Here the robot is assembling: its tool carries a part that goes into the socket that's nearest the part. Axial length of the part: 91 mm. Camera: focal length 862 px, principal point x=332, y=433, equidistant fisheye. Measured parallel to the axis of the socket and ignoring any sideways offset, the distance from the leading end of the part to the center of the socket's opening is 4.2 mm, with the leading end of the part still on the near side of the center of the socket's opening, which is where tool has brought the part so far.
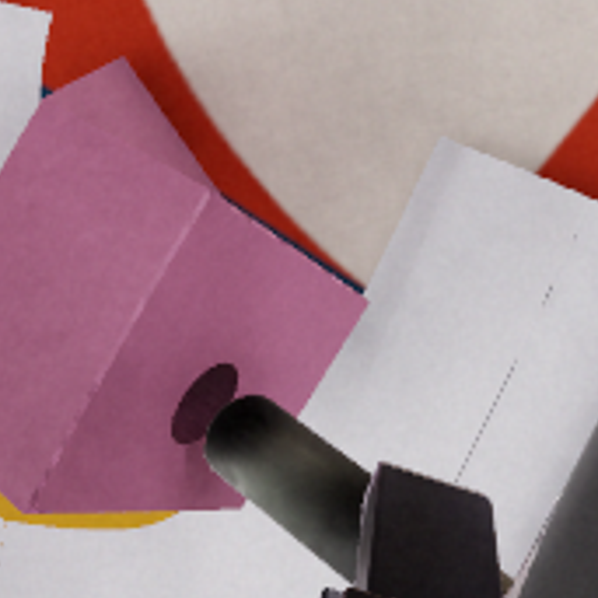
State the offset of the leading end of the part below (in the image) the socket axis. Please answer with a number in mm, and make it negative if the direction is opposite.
0.4
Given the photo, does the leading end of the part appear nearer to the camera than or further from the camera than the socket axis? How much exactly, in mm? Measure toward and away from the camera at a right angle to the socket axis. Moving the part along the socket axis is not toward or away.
1.8 mm further
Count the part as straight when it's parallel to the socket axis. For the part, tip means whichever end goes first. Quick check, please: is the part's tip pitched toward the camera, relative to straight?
No
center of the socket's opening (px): x=205, y=404
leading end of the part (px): x=225, y=422
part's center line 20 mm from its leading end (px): x=307, y=486
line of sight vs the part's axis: 56 deg
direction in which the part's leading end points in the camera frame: [-0.71, -0.52, 0.47]
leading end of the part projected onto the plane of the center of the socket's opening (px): x=207, y=409
